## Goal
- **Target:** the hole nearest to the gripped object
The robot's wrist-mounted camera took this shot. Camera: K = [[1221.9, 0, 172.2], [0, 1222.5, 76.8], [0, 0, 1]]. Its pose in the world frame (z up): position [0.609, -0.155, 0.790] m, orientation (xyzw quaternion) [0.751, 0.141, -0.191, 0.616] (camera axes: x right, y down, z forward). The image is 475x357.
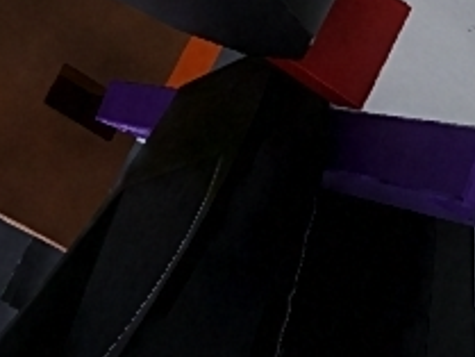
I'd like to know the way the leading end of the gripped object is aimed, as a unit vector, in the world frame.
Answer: [-0.47, -0.89, -0.01]
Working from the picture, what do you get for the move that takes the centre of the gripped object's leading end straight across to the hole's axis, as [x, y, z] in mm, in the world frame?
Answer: [-3.1, 2.2, 1.2]
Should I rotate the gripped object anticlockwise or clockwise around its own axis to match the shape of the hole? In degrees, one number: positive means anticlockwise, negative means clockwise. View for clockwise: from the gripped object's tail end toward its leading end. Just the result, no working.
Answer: -7
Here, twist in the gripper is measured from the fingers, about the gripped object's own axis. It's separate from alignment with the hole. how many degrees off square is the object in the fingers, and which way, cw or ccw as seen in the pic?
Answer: 8° ccw
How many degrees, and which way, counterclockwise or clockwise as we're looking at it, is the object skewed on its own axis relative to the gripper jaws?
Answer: 8 degrees counterclockwise
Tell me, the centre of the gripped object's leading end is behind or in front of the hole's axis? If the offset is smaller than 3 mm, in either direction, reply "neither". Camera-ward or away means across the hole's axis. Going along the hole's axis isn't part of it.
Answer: Behind
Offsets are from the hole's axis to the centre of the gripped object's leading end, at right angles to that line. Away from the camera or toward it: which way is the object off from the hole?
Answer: away
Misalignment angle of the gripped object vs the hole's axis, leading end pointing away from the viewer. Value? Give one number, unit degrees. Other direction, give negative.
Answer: 7
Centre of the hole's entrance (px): (87, 102)
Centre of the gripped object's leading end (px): (139, 114)
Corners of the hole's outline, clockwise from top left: (65, 61), (131, 103), (110, 142), (42, 102)
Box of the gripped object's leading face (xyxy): [94, 78, 182, 149]
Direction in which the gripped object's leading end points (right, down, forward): [-0.39, -0.04, 0.92]
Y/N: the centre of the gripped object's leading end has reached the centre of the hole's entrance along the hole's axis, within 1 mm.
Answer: No
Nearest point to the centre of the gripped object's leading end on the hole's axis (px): (114, 109)
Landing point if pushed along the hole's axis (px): (111, 107)
